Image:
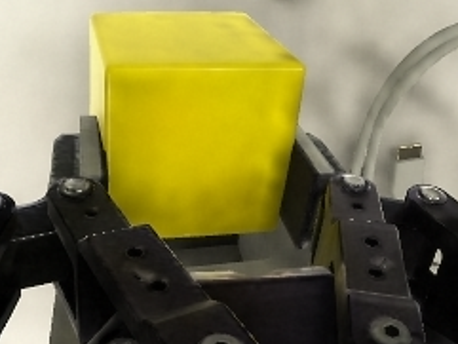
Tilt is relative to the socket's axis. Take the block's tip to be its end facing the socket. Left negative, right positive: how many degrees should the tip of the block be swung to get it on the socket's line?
7°

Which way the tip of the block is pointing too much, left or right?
It points too much to the left.

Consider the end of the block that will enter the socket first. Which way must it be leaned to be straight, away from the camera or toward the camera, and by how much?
Toward the camera, 3°

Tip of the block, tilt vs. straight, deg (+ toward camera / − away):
-3°

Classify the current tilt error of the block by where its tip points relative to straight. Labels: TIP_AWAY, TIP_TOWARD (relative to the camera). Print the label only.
TIP_AWAY

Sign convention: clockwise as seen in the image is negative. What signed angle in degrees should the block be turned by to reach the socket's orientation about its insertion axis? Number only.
-6

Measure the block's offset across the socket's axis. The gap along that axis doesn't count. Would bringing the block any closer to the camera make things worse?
Yes

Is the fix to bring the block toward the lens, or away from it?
Away from the lens, 3.5 mm.

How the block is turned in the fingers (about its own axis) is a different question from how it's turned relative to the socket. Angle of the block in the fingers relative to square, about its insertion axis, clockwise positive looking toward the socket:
-3°

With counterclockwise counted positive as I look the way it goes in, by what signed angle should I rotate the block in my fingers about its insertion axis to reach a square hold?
-3°
